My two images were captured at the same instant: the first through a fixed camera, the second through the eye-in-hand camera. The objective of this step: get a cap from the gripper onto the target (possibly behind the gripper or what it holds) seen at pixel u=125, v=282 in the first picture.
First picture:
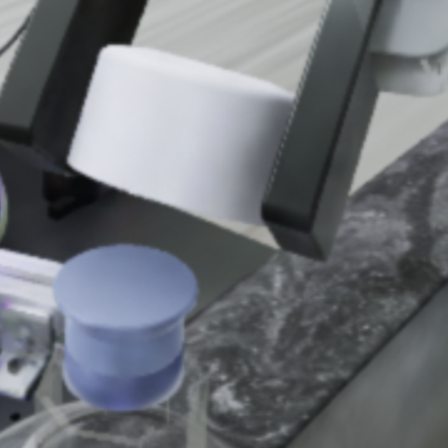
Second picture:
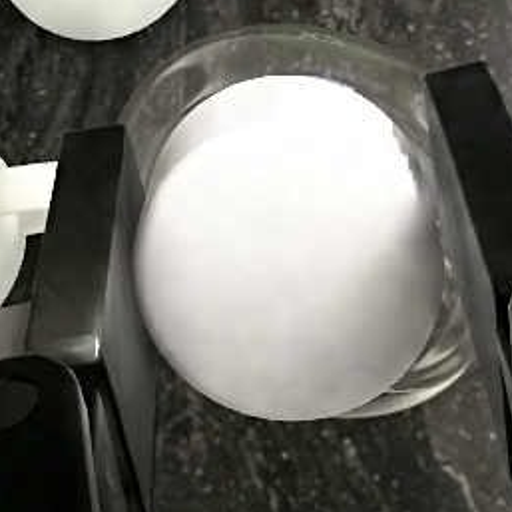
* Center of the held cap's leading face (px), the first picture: [174, 192]
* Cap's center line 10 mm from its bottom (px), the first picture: [193, 124]
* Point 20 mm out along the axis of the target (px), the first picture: [126, 156]
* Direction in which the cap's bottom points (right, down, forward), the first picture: [-0.27, 0.96, -0.06]
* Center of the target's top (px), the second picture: [309, 157]
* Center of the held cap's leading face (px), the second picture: [287, 212]
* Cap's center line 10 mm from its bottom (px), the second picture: [287, 247]
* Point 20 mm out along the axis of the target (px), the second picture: [314, 128]
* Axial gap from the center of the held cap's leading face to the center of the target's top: 11.6 mm
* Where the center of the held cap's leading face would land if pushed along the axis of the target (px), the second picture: [287, 223]
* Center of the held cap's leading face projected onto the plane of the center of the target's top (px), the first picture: [172, 262]
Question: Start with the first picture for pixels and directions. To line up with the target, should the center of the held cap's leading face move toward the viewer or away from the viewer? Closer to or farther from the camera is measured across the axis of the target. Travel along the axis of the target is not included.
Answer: Toward
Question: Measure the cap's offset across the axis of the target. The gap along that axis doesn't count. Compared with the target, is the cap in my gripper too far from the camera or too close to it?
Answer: It's too far from the camera.
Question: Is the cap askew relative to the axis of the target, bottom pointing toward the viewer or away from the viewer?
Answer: Toward
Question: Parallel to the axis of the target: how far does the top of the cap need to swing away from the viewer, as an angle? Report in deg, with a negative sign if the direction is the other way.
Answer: -23
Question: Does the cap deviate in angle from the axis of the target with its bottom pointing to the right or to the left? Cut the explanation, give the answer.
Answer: Left
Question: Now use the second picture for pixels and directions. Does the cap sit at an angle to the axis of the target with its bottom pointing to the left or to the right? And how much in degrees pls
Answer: 1° right
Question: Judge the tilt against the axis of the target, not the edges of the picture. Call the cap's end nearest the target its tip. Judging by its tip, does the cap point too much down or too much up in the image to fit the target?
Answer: up
